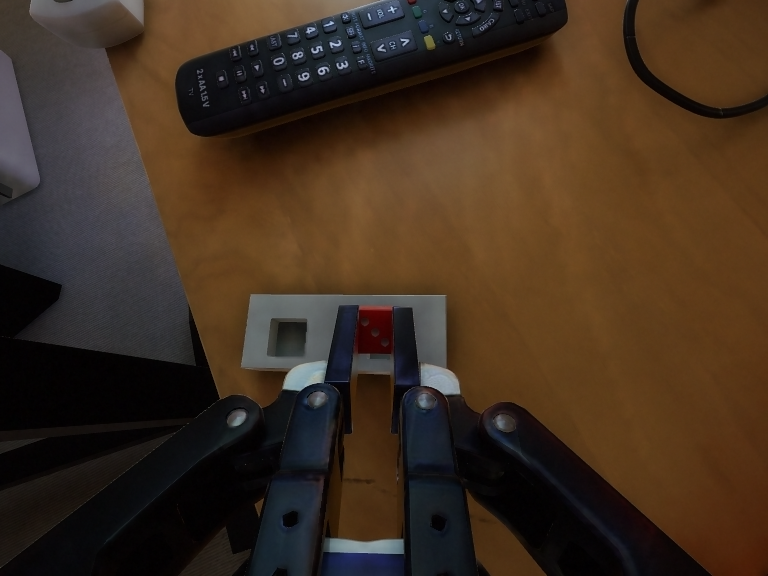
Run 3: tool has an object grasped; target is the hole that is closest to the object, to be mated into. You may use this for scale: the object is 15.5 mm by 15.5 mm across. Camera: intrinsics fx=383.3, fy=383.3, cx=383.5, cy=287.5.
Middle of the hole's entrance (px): (387, 339)
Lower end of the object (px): (376, 326)
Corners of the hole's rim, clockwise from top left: (368, 319), (407, 319), (406, 359), (366, 358)
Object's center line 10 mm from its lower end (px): (375, 329)
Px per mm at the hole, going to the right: 2.3
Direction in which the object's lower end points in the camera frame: [0.01, -0.02, 1.00]
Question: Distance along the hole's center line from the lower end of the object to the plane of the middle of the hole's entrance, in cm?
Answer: Unclear when looking along the axis: probably 0.90 to 2.60 cm. A look from the side would settle it.
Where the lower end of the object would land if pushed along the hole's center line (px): (382, 334)
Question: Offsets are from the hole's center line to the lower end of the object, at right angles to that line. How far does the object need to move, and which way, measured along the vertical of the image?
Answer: 2.1 mm toward the bottom
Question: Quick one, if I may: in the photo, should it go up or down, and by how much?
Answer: Down, 2.1 mm
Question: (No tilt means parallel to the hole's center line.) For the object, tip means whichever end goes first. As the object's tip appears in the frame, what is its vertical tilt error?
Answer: Tip tilted up
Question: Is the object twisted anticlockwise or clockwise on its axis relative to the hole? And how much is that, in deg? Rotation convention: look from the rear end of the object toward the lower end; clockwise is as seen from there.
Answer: 0°
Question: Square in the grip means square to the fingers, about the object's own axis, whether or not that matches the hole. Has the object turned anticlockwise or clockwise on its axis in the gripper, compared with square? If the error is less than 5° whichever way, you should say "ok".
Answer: ok
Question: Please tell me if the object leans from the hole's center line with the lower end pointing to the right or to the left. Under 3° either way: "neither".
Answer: Left
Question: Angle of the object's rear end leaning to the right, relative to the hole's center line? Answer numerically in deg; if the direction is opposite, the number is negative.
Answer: +6
